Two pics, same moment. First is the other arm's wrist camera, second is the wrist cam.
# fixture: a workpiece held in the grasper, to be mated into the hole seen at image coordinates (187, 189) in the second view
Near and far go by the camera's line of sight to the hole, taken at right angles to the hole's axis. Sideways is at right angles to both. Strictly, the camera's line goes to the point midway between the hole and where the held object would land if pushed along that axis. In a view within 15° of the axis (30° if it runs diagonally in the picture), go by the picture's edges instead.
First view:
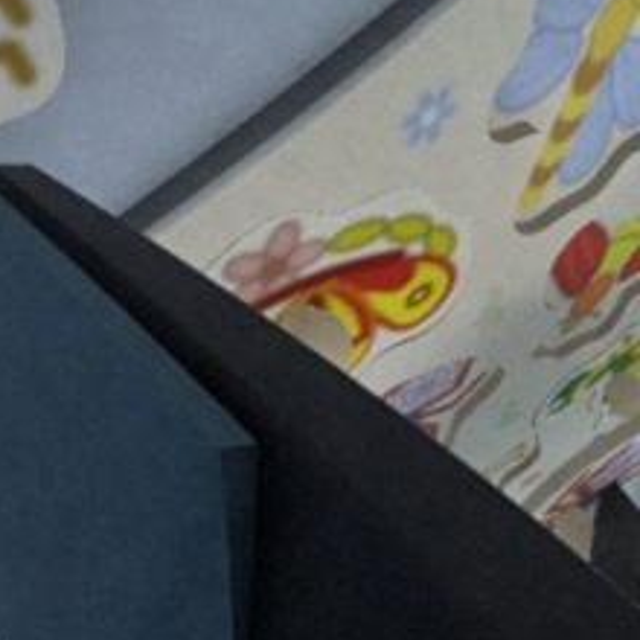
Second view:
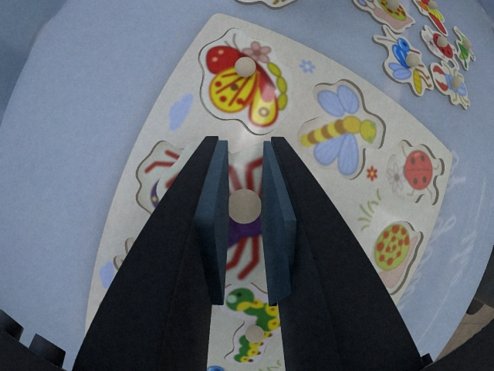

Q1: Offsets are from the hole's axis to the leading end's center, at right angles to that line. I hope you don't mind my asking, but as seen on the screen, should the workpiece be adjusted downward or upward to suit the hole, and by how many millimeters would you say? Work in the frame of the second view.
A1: Upward, 8.1 mm
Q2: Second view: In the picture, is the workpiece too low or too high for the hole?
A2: It's too low in the picture.
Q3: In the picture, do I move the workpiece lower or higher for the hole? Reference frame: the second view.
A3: Move it higher in the picture.
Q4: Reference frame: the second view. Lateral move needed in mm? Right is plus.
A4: -29.0 mm
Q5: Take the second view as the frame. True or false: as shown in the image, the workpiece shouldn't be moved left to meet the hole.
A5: False
